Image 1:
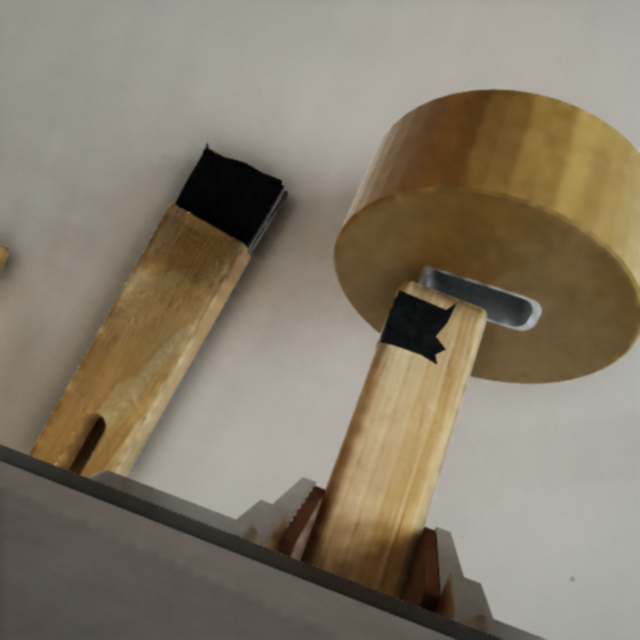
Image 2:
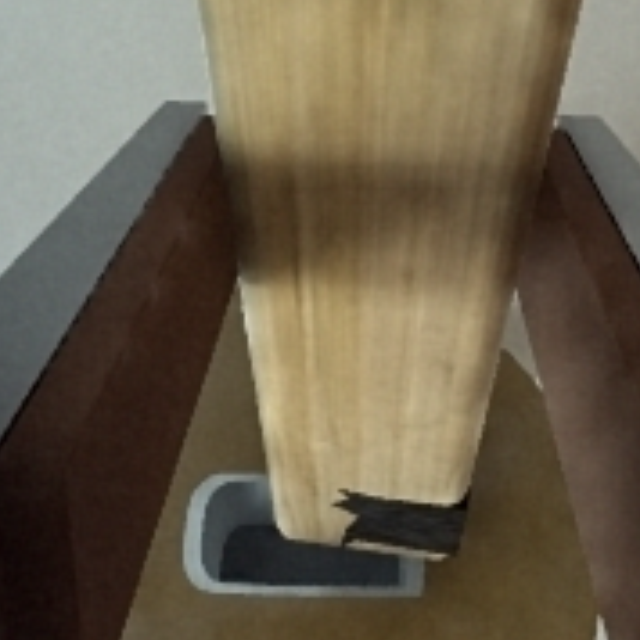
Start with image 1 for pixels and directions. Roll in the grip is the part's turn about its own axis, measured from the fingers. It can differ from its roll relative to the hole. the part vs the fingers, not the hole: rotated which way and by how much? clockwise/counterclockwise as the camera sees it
clockwise, 6°
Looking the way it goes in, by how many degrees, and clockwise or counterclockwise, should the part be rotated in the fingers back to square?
It should be rotated 6° counterclockwise back to square.
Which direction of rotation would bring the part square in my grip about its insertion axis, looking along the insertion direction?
Counterclockwise
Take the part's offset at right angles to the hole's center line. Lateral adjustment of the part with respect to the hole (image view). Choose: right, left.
Right
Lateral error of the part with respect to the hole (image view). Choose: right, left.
Left
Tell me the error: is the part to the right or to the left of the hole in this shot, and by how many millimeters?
To the left, 9.1 millimeters
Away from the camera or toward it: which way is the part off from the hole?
away
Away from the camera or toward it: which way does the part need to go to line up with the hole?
toward
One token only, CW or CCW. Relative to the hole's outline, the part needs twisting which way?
CCW
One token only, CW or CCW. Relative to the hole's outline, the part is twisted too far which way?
CW
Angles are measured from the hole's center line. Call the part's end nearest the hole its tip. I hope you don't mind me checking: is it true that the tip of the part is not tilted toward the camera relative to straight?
No
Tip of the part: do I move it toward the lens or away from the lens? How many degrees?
Away from the lens, 6°
